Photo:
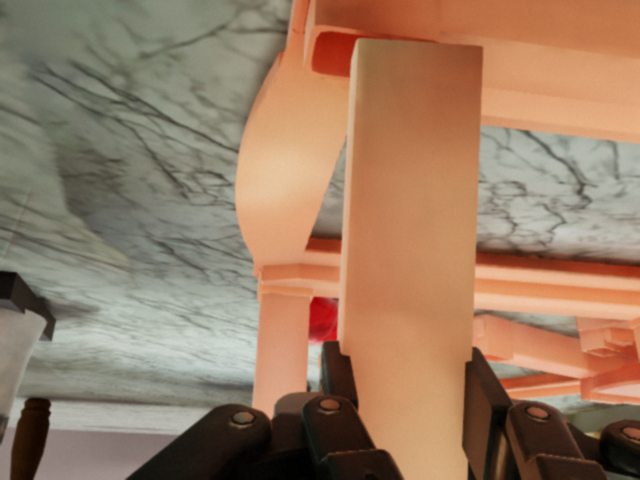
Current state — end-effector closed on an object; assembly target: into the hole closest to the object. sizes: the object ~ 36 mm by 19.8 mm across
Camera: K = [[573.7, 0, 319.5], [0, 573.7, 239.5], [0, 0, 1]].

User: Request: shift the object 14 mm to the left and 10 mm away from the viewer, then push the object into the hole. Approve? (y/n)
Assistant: No. Swing the object's back end 4° to the right and 19° toward the viewer, pivoting on its leading end. Turn it 6° clockwise, as seen from its back end. Then make that move, and slide it straight in.
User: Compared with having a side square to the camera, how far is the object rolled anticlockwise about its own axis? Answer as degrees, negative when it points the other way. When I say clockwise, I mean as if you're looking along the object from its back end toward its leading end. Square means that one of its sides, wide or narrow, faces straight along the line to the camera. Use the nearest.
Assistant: -11
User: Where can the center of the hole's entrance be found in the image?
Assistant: (369, 59)
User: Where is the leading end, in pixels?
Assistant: (414, 55)
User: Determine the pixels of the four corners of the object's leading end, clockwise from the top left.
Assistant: (356, 37), (485, 46), (465, 70), (350, 63)
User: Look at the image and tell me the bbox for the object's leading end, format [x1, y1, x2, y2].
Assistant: [350, 37, 485, 70]
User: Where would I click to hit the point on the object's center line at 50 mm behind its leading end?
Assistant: (406, 224)
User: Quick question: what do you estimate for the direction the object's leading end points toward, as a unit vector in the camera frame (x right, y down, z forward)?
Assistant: [0.05, -1.00, 0.06]
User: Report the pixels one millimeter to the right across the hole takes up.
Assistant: 3.1
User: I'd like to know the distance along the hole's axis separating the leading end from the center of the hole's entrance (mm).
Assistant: 8 mm
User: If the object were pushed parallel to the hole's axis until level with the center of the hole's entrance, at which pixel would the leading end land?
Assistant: (413, 32)
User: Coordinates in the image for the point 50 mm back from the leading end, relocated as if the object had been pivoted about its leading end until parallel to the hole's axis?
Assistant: (420, 207)
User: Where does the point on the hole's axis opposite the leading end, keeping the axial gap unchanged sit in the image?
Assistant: (369, 80)
